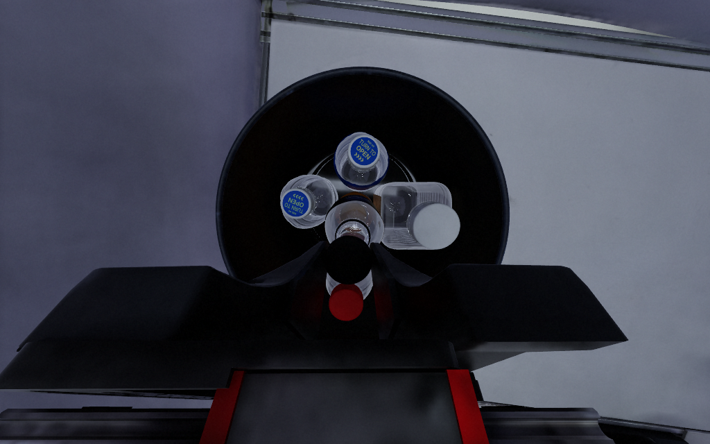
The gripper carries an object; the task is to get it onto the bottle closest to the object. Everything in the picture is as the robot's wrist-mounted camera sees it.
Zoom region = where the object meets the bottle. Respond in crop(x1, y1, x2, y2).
crop(300, 200, 400, 300)
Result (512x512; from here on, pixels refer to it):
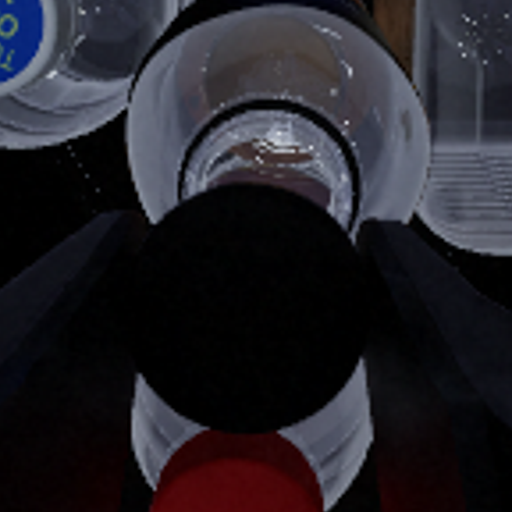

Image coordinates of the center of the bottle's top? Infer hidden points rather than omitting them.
[265, 206]

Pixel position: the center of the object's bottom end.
[249, 298]

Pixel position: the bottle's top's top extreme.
[265, 128]

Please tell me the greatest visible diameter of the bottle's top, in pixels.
158 px

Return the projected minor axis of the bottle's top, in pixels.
152 px

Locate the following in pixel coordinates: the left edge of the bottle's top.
[186, 206]

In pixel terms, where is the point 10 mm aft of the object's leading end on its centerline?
[247, 308]

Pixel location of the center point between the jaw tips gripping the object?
[249, 203]

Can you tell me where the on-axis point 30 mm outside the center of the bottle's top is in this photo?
[256, 259]

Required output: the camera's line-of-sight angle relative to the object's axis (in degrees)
6 degrees

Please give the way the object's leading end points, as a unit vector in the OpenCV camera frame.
[0.00, 0.06, 1.00]

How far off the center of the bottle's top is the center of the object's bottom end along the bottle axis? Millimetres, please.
Hard to tell from nearly end-on: probably 18 to 37 mm. A look from the side would settle it.

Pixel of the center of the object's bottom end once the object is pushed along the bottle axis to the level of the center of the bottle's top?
[261, 233]

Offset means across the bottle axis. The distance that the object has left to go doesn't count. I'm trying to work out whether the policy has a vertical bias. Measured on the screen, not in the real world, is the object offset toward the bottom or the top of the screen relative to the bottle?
Bottom

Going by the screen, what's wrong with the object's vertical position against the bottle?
It's low

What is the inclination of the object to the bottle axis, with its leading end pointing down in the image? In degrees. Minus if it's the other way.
12

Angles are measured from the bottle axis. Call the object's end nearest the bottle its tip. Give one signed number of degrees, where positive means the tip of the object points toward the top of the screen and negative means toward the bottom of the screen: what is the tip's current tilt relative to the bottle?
-12

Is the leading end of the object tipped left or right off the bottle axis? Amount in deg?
left, 2 degrees

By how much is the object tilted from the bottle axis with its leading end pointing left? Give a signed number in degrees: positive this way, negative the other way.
2
